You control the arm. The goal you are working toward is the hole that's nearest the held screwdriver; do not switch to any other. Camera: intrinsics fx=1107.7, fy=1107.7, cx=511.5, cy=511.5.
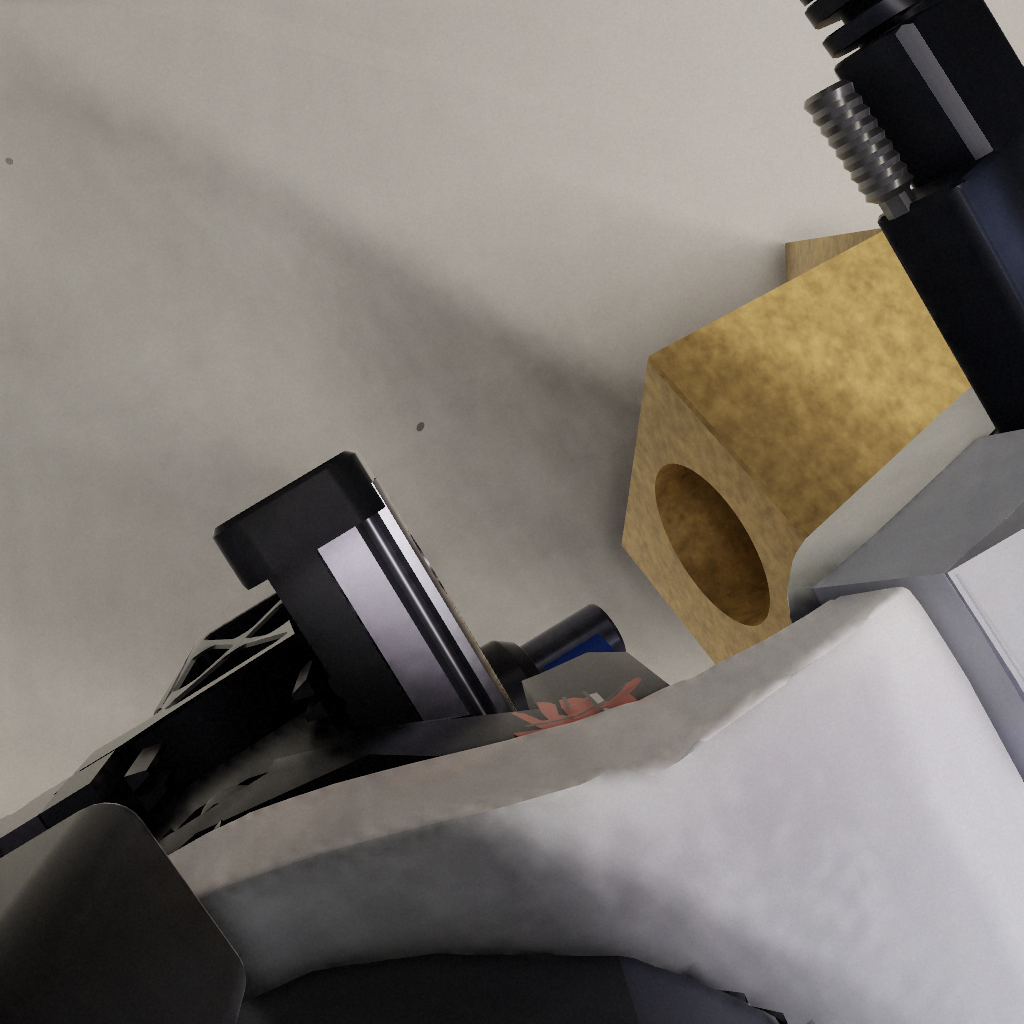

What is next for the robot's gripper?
Shift the held screwdriver 3.2 mm toward the top of the picture and 1.6 mm to the far side. Then guide it straight in.

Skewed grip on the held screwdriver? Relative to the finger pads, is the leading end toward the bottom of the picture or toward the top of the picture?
down
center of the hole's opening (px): [709, 545]
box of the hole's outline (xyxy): [655, 463, 769, 625]
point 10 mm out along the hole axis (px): [660, 574]
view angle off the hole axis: 67 deg
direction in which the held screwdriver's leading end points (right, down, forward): [0.84, -0.48, 0.27]
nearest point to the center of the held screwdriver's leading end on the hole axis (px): [594, 614]
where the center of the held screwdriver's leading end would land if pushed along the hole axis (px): [723, 560]
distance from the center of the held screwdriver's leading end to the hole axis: 3.6 mm
